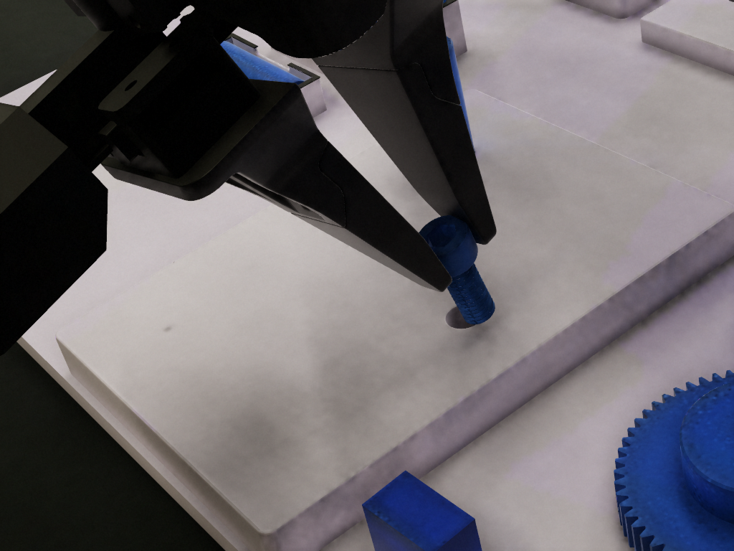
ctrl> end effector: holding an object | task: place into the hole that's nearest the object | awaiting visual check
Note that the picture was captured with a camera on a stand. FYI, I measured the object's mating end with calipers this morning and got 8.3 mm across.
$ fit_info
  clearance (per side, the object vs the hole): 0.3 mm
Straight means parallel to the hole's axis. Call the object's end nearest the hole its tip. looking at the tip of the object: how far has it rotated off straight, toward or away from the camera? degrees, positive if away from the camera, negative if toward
+8.0°

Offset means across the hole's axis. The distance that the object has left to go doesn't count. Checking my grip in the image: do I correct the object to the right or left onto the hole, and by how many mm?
Left, 3.9 mm

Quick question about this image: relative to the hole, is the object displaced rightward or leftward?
It's displaced rightward.

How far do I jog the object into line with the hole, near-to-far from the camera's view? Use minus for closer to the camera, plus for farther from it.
+5.0 mm

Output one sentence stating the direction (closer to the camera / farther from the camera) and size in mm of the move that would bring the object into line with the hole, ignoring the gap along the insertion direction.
Move it 5.0 mm farther from the camera.

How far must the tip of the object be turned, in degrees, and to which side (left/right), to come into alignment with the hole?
11.2 degrees, left

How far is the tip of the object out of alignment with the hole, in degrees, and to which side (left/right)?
11.2 degrees, right
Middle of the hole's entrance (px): [464, 315]
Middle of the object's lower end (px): [479, 312]
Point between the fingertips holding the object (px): [461, 257]
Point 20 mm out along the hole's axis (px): [450, 251]
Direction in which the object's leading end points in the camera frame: [0.37, 0.64, 0.67]
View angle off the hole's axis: 51.4°
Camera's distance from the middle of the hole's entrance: 34.9 cm
